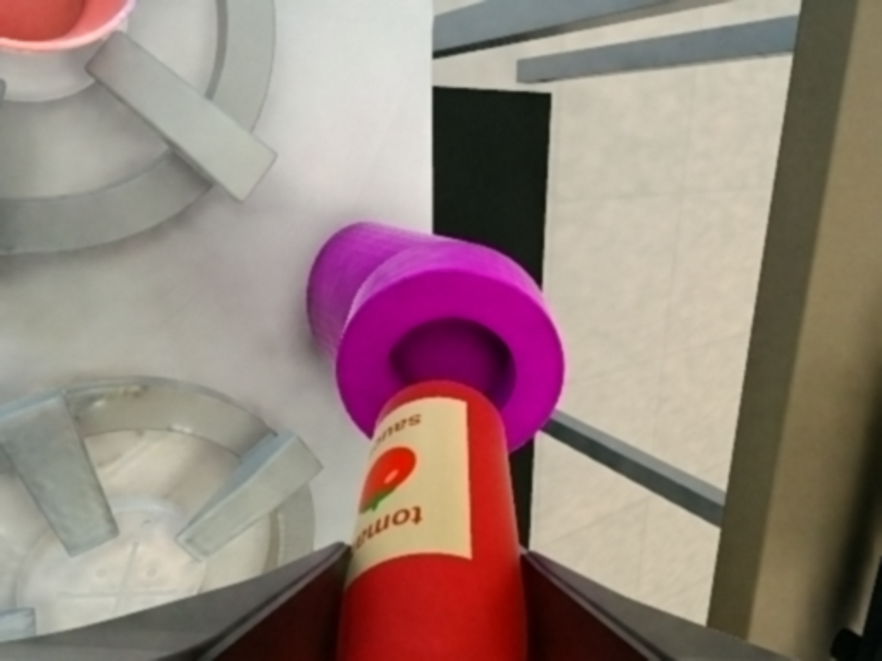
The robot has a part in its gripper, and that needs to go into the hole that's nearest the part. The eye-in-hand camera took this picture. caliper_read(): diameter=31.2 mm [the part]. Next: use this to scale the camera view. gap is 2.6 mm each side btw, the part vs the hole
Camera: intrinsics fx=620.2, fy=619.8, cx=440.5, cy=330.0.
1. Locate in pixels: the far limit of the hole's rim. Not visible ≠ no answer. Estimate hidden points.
(450, 431)
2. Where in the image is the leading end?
(439, 433)
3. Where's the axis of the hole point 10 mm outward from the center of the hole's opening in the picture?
(450, 396)
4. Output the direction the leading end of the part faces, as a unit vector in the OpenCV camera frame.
[0.02, -0.43, 0.90]
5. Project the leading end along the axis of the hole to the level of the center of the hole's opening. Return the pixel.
(440, 381)
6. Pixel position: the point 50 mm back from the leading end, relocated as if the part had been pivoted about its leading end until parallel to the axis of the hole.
(438, 606)
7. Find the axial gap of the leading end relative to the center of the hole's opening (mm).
25 mm
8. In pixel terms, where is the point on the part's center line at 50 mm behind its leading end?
(433, 604)
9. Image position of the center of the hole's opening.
(450, 377)
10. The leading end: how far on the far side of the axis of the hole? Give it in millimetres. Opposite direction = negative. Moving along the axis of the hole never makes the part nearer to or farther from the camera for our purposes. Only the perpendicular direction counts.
1
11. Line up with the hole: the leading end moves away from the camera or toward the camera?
toward
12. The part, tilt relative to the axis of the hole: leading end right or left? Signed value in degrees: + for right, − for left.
1
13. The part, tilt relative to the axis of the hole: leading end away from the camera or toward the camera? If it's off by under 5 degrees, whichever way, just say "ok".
ok
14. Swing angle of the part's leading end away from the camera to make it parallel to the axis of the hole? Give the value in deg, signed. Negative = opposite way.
-1
